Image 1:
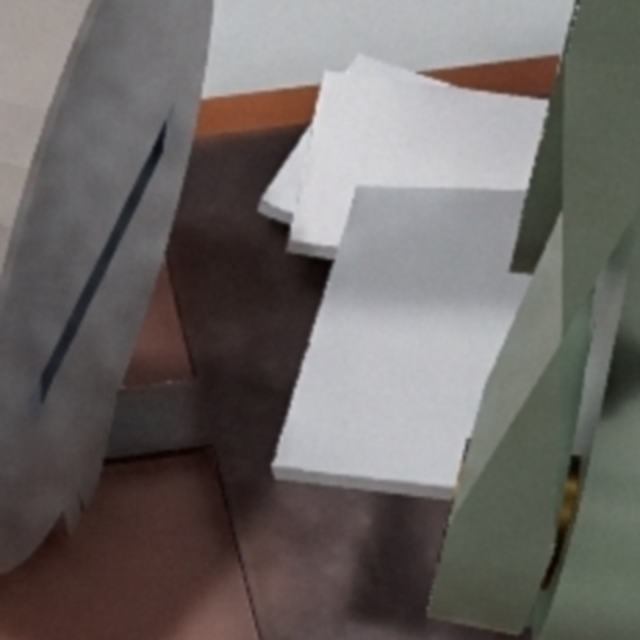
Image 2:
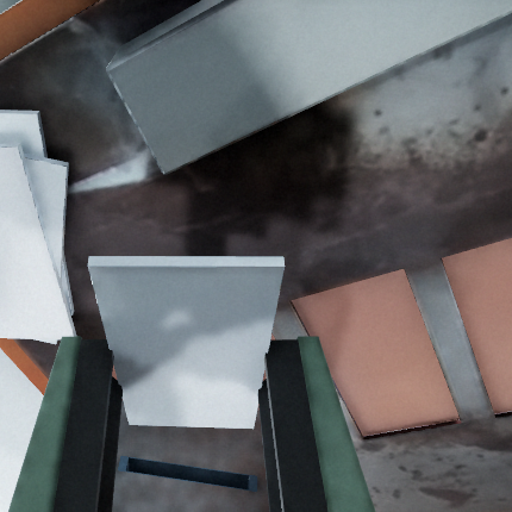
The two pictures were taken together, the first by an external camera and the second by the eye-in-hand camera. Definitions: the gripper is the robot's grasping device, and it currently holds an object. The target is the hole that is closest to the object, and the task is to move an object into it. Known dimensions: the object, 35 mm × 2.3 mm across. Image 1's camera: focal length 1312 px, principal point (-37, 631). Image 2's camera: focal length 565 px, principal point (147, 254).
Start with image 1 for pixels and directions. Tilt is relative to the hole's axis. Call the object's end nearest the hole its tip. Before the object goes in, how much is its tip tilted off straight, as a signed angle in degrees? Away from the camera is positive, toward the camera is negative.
+10°

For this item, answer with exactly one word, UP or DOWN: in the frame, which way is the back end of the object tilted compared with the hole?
UP

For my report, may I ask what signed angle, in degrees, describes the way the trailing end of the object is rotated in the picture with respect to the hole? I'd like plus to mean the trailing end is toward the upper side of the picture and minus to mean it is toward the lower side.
+11°

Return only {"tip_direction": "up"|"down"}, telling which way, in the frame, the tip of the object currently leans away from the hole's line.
{"tip_direction": "down"}

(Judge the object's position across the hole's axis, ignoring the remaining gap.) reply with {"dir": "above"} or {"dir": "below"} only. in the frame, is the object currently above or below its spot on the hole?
{"dir": "below"}

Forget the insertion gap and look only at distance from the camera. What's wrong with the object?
Too far from the camera.
